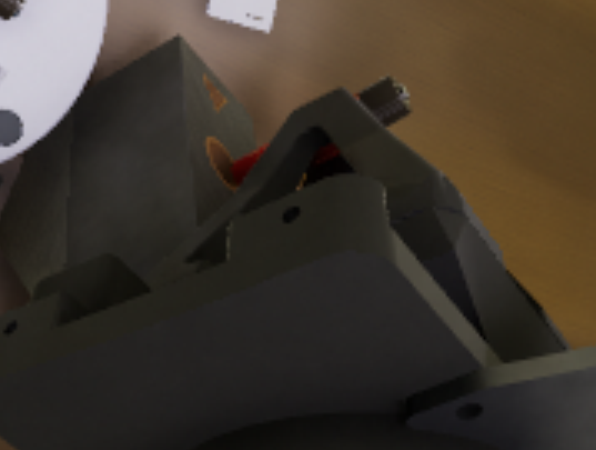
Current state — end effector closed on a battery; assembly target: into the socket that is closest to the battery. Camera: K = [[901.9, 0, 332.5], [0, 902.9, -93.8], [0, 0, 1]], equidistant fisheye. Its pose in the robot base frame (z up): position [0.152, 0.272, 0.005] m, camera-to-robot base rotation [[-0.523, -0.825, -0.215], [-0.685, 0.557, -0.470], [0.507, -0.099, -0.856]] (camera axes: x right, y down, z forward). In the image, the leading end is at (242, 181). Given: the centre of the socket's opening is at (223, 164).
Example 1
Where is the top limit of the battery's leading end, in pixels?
(231, 162)
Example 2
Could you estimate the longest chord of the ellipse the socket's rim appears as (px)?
52 px
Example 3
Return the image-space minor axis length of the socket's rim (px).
17 px
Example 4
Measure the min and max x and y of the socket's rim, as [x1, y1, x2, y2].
[208, 141, 238, 187]
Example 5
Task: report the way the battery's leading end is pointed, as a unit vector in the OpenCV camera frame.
[-0.85, 0.52, 0.09]
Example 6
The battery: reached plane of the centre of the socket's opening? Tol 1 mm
Yes
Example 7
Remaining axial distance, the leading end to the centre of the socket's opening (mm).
0 mm
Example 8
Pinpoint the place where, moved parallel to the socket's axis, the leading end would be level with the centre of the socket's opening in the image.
(240, 182)
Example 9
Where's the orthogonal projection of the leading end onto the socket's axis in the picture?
(225, 163)
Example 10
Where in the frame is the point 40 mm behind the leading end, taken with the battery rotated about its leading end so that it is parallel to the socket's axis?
(389, 99)
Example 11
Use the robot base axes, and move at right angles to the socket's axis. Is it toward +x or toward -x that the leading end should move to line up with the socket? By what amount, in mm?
+x, 7 mm
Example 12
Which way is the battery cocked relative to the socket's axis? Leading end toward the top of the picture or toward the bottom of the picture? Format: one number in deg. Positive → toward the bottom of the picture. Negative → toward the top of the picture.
0
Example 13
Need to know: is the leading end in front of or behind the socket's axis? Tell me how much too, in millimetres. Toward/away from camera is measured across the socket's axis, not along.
Hard to tell from this view: somewhere between 4 mm in front and 6 mm behind. I'd look again from closer, or from another side.
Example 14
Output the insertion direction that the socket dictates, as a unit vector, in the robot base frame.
[0.00, 0.83, -0.55]
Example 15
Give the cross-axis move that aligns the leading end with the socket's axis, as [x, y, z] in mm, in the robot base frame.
[6.8, 0.7, 1.1]
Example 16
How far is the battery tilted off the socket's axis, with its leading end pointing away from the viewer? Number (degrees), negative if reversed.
1
